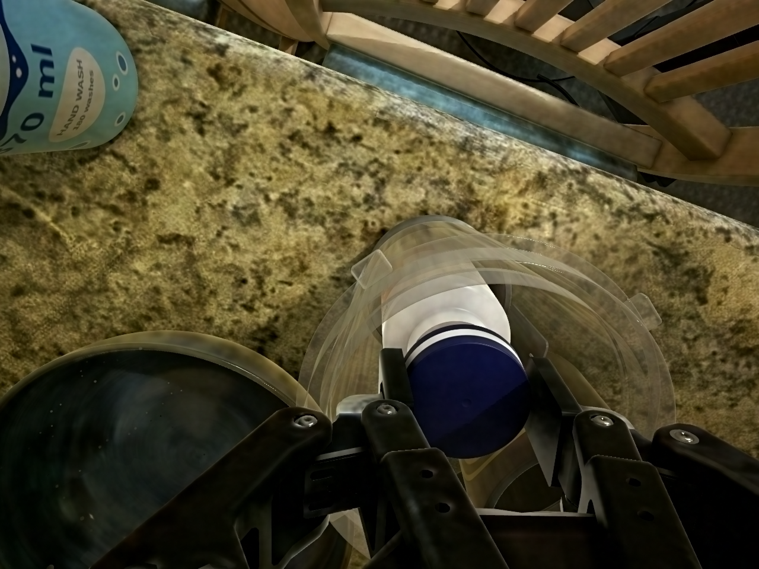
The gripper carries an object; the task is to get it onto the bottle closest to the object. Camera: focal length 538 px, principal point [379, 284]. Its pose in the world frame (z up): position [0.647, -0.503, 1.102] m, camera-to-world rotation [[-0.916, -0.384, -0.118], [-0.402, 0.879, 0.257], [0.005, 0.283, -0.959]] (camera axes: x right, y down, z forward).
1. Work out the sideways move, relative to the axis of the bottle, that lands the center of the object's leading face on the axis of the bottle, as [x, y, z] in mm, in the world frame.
[-1.1, 1.2, 0.0]
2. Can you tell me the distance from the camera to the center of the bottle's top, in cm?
19.4 cm
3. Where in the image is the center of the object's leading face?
[460, 382]
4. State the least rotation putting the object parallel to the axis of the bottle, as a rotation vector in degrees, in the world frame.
[0, 0, 0]
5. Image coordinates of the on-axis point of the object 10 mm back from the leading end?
[464, 397]
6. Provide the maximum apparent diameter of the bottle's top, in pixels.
90 px
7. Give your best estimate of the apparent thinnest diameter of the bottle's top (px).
81 px
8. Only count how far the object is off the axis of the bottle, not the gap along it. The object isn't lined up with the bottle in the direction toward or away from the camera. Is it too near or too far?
Too near
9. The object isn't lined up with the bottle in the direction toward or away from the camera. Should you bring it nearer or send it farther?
Farther
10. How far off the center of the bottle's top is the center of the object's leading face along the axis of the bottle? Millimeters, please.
18 mm
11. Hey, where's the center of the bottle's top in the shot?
[453, 363]
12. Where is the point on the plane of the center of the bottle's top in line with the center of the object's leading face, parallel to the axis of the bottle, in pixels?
[452, 358]
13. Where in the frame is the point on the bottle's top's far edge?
[466, 401]
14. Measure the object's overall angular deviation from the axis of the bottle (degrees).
1 degree
